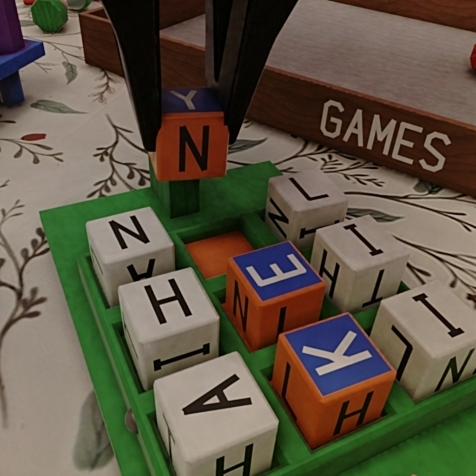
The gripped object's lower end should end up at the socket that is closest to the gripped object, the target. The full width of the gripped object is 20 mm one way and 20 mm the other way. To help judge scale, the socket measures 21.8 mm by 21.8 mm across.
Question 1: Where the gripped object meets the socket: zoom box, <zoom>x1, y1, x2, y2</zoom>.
<zoom>30, 0, 300, 270</zoom>
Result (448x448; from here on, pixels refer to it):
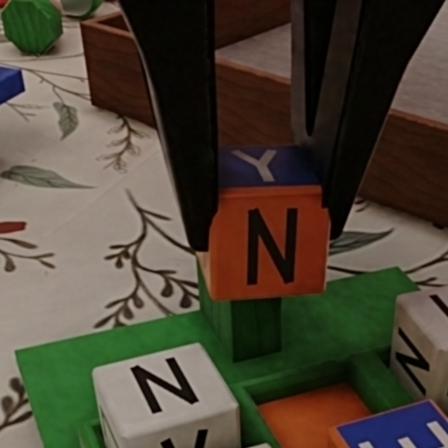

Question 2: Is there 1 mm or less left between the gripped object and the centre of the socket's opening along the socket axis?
no

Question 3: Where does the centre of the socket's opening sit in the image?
(322, 407)

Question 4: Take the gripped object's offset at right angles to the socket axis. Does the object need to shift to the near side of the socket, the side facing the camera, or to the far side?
near

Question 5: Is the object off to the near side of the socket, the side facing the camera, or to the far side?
far

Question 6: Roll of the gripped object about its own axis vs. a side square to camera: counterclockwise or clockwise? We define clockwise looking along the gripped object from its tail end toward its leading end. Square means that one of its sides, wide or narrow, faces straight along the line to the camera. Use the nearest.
counterclockwise

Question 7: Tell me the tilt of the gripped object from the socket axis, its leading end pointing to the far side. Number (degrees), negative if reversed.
-3

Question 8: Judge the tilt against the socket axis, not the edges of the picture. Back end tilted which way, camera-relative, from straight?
Away from the camera.

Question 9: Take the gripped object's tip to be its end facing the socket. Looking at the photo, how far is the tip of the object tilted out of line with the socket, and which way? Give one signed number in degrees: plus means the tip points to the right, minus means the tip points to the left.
-2°

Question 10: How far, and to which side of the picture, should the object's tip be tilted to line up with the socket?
2° to the right

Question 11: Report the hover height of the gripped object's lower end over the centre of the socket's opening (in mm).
25.8 mm

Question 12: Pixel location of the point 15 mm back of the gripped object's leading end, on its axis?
(260, 193)

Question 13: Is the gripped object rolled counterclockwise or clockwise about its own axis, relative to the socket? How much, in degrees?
clockwise, 10 degrees

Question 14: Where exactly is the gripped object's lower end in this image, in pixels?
(258, 272)

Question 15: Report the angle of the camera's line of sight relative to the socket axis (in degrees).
50 degrees

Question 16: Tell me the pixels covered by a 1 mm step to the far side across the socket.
3.4

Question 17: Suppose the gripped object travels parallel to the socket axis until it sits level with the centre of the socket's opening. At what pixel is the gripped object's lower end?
(260, 384)
